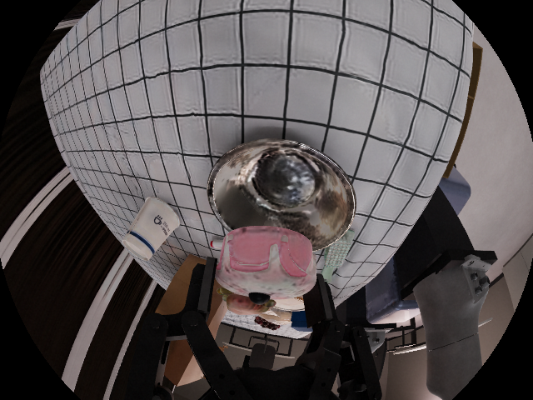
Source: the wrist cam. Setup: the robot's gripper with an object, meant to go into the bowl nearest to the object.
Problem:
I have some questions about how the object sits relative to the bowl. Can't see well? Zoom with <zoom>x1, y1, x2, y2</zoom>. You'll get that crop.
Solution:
<zoom>150, 80, 460, 390</zoom>
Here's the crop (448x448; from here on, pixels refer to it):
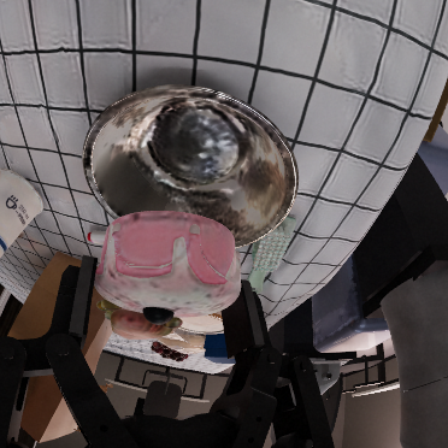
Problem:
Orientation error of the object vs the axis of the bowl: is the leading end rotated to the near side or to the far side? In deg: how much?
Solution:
13° to the near side
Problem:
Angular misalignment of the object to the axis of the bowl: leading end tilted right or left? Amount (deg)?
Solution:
9° left
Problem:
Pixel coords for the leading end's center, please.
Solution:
(172, 237)
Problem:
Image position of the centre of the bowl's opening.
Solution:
(185, 191)
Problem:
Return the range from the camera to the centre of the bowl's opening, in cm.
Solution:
16.4 cm
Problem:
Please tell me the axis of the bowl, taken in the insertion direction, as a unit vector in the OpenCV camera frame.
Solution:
[0.21, -0.65, 0.73]
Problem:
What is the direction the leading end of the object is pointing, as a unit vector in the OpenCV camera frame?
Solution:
[0.08, -0.82, 0.57]
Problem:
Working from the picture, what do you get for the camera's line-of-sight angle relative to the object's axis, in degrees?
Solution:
69
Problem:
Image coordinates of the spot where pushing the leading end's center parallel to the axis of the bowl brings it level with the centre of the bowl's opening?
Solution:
(183, 191)
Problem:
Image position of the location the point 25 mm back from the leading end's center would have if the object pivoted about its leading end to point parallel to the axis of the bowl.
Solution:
(161, 279)
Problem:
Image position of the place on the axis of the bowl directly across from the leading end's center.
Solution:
(173, 237)
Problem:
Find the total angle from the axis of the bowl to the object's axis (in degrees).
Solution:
15
